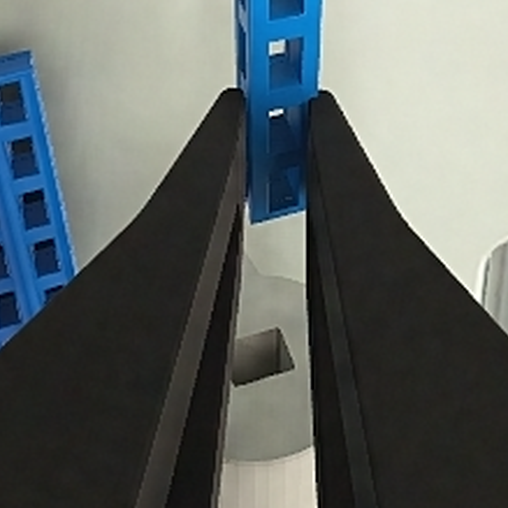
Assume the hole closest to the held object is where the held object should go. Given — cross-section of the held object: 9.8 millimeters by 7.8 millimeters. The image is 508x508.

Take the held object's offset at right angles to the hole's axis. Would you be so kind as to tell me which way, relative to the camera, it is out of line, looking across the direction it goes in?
Toward the camera

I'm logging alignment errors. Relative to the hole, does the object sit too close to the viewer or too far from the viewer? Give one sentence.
It sits too close to the viewer.

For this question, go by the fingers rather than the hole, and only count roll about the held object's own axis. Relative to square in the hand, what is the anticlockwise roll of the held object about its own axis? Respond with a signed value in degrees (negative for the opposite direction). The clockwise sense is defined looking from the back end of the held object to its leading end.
18.7

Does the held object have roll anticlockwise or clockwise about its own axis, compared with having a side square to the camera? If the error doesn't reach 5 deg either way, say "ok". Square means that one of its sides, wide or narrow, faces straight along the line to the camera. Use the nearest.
anticlockwise

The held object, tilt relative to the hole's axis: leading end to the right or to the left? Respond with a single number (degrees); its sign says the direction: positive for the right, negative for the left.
0.1

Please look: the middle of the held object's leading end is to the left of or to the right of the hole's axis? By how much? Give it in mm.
2.9 mm right

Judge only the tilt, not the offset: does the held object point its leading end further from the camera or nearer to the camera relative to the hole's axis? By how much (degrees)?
9.7 deg further

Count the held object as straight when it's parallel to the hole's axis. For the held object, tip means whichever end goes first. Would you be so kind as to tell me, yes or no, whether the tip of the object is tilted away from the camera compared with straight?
Yes

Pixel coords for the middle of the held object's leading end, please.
(275, 197)

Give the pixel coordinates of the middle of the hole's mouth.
(257, 356)

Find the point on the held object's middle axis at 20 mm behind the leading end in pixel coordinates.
(276, 98)

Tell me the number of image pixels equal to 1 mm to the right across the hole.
5.6

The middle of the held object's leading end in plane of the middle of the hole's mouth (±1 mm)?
no

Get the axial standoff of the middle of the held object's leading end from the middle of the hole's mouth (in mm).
40.9

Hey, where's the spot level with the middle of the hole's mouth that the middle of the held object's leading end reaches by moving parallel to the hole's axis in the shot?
(274, 394)
